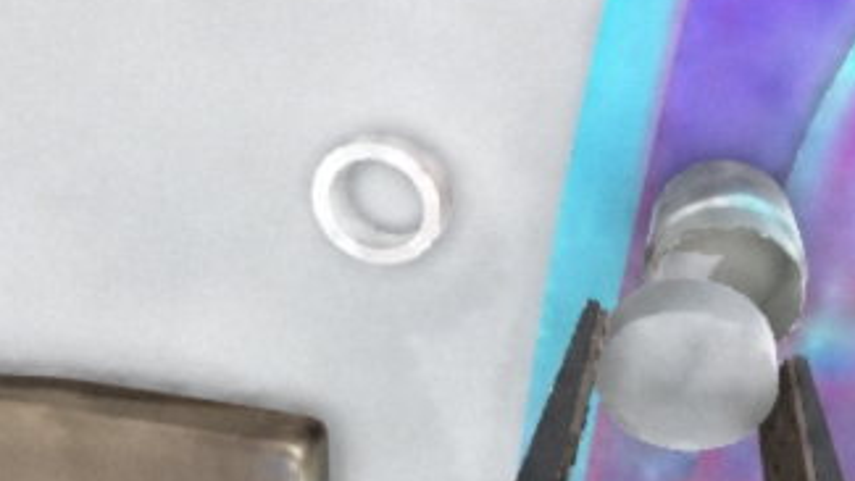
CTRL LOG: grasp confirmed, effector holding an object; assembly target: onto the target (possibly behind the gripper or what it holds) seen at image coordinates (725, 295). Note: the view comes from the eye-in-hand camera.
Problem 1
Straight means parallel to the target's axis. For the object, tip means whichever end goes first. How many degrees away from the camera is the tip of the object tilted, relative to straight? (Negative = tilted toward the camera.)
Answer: -8°
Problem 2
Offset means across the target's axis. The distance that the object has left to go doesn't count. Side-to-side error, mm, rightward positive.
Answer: -11 mm
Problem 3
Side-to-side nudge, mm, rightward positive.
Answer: 11 mm
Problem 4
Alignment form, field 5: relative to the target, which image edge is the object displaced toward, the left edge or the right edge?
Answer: Left edge
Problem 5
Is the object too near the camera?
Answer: No
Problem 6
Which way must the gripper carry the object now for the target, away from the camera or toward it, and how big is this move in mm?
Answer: Toward the camera, 13 mm.
